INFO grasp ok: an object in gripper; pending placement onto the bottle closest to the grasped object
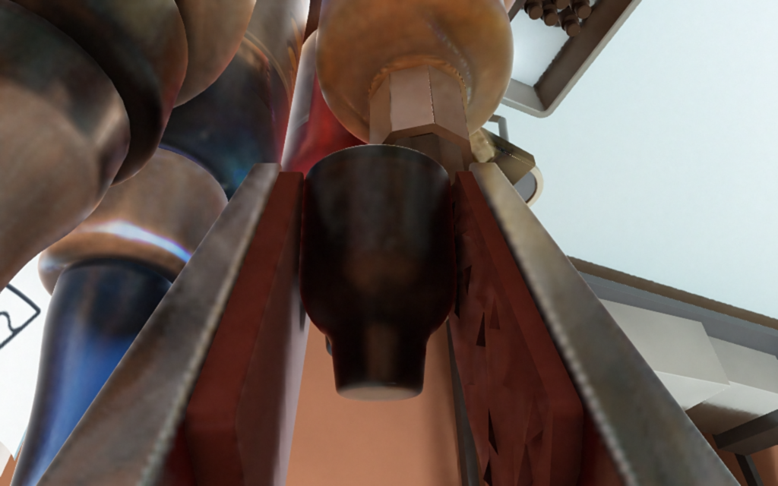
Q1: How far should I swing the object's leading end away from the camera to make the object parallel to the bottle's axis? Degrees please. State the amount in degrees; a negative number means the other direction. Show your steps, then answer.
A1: Leading end at [377, 187]
20 mm back along its center line: [378, 332]
If it were straight, that would be at [377, 313]
The difference has a component of 23.5 px away from the camera
At about 4.85 px/mm, that's 23.5 / 4.85 = 4.8 mm
Its back end leans asin(4.8 / 20) = 14° that way, so its leading end points toward the camera
Final answer: 14
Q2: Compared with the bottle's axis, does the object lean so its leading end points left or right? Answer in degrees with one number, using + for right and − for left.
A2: 1
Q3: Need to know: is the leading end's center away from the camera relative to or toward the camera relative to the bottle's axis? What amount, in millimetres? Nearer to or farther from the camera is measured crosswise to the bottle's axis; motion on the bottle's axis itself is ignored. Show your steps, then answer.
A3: Leading end at [377, 187], bottle at [422, 167]
Gap along the axis ≈ 4.7 mm
Pushed straight on, it lands at [377, 164]
Its miss has a component of 4.9 px toward the camera
Scale that way ≈ 5.48 px/mm
Offset = 4.9 / 5.48 = 0.9 mm
Final answer: Toward, 0.9 mm
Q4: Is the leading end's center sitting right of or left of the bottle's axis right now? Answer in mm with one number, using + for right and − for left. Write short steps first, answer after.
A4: Leading end at [377, 187], bottle at [422, 167]
Gap along the axis ≈ 4.7 mm
Pushed straight on, it lands at [377, 164]
Its miss has a component of 44.9 px left
Scale that way ≈ 7.19 px/mm
Offset = 44.9 / 7.19 = 6.2 mm
Final answer: -6.2
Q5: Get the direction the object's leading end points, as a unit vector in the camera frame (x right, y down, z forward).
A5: [-0.01, -0.89, 0.45]
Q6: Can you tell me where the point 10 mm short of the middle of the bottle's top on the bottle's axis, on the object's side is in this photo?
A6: [426, 218]
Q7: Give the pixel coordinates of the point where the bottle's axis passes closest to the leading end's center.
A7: [424, 190]
